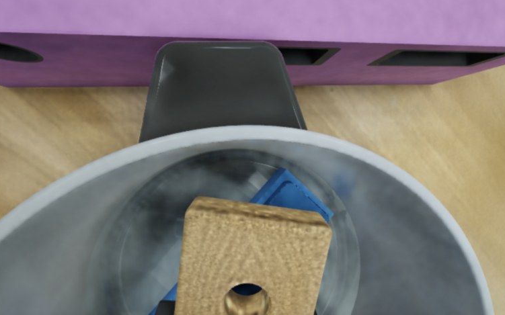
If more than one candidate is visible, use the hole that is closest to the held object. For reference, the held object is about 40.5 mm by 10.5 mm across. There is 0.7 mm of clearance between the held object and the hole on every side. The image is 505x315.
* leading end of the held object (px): (260, 210)
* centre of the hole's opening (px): (257, 56)
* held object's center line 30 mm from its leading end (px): (245, 299)
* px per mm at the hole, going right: 3.2
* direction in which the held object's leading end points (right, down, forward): [0.15, -0.98, -0.15]
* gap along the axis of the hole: 46.5 mm
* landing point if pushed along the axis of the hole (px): (252, 45)
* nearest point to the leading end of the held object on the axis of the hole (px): (264, 202)
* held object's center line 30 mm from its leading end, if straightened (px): (264, 307)
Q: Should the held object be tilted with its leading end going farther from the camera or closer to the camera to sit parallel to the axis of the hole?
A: farther
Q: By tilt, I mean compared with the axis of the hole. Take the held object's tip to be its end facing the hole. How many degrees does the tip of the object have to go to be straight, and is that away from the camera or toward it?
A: 4.8°, away from the camera
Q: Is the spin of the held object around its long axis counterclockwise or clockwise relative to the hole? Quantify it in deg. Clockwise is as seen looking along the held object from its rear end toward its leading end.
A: counterclockwise, 7.3°
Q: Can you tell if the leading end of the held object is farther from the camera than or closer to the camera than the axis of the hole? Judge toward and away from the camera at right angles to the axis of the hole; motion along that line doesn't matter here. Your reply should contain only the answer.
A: closer
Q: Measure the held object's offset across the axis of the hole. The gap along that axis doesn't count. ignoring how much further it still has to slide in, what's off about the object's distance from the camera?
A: it's too close
